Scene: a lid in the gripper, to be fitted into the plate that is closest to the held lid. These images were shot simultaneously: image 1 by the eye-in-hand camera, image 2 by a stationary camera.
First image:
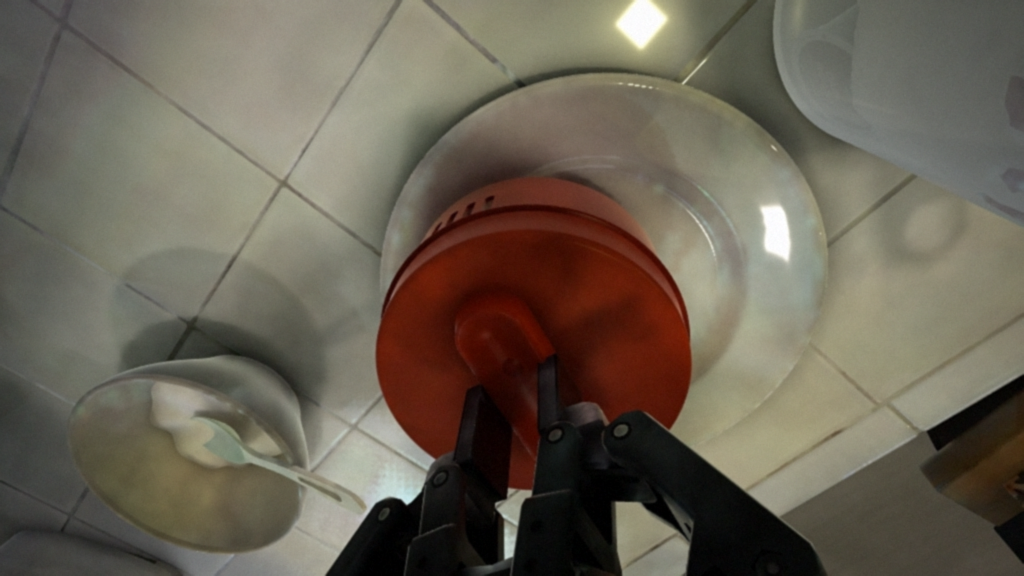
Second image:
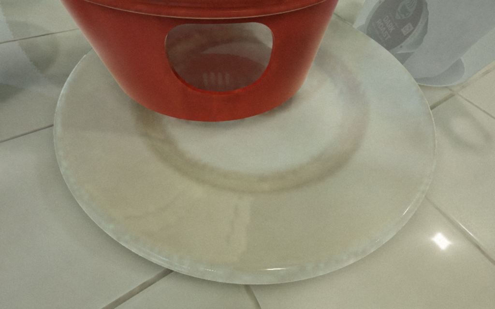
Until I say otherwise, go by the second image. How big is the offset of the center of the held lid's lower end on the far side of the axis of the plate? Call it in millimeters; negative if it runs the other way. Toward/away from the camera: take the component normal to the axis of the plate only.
18
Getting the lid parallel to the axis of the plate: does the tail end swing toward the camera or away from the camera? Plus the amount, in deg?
0°
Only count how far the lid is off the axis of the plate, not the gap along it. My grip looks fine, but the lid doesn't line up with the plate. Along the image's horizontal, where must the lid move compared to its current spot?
To the right of it.
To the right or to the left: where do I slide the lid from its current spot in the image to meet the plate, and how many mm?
To the right, 23 mm
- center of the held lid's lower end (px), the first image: (535, 300)
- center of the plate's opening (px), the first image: (593, 311)
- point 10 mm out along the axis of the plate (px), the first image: (594, 322)
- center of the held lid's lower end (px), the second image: (215, 47)
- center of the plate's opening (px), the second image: (253, 75)
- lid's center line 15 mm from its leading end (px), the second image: (213, 20)
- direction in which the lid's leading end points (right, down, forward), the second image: [-0.06, 0.49, 0.87]
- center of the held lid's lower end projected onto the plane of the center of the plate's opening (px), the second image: (216, 56)
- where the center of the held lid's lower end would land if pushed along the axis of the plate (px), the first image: (535, 295)
